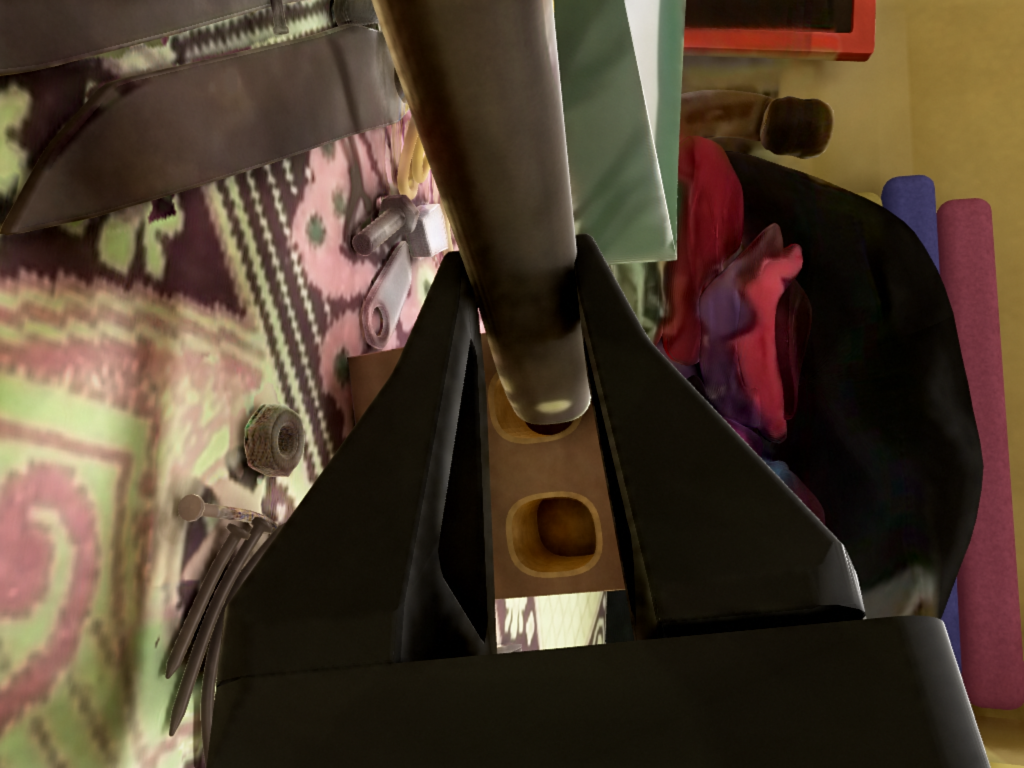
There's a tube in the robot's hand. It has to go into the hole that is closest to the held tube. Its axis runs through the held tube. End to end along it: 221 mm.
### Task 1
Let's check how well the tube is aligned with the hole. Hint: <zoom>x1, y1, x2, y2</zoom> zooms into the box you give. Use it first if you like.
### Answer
<zoom>360, 270, 710, 620</zoom>
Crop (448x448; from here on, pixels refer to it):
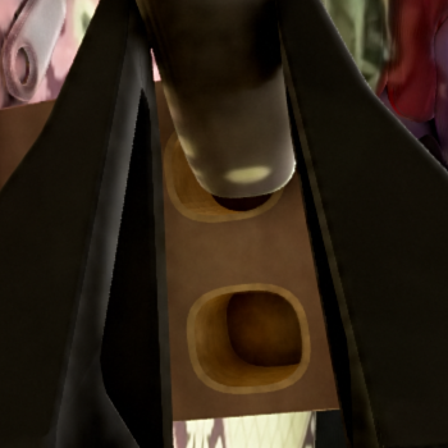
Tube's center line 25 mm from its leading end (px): (233, 106)
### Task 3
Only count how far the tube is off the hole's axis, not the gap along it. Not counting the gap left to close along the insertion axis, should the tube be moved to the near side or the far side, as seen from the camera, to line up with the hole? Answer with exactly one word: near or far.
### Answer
far
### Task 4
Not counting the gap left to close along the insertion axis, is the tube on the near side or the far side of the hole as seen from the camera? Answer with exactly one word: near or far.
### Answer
near
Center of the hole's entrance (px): (223, 167)
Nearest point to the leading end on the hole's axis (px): (219, 167)
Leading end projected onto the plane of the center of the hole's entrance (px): (248, 159)
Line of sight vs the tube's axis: 20 degrees
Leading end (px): (244, 158)
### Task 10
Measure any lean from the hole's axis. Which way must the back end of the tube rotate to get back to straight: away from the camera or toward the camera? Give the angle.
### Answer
Away from the camera, 10°
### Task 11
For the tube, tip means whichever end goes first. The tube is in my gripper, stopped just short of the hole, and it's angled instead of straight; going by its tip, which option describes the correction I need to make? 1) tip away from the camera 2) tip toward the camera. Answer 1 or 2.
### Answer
2
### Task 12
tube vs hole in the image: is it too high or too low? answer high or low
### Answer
high
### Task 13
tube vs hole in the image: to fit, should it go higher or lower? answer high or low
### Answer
low
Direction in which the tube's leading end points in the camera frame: [0.12, 0.35, 0.93]
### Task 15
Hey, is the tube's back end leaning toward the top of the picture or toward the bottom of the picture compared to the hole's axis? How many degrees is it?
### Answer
19 degrees up
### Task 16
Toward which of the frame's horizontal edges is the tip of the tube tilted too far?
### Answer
Toward the bottom edge
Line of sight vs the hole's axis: 16 degrees
